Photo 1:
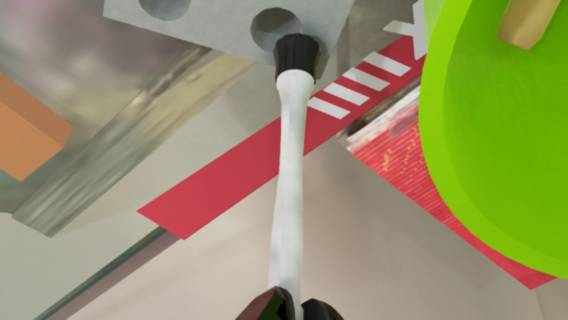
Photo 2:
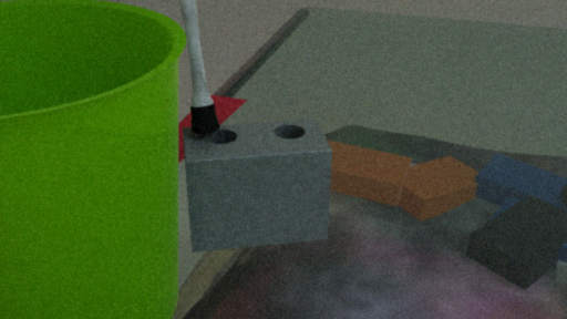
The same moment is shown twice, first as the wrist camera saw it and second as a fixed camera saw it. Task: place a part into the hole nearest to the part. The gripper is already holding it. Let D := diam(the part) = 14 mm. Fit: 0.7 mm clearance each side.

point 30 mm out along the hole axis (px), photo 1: (269, 91)
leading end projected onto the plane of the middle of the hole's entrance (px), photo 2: (206, 135)
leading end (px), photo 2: (205, 130)
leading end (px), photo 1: (297, 48)
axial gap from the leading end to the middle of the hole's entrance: 3.0 mm
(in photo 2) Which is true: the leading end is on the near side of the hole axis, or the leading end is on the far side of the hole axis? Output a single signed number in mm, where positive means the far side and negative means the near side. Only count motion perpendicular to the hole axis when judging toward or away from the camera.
1.5
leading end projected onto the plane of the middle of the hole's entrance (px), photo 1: (297, 43)
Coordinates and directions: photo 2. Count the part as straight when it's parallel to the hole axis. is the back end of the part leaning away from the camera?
yes
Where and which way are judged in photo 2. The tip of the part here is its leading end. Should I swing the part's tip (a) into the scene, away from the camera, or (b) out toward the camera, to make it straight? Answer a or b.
a
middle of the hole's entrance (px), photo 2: (221, 136)
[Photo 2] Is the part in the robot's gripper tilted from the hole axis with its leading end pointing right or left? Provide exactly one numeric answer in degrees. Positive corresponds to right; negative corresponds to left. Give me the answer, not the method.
5.0
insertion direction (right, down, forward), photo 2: [-0.01, 0.87, 0.49]
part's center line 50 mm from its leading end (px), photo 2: (191, 26)
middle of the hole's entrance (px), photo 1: (276, 31)
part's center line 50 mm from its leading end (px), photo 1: (289, 194)
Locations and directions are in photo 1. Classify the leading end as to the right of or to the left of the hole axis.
right
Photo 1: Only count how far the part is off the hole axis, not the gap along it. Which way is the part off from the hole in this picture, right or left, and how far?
Right, 6.6 mm
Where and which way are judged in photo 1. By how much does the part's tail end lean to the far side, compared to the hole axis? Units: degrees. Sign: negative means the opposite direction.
13.8
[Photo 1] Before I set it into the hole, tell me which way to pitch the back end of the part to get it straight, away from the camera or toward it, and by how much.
Toward the camera by 13.8°
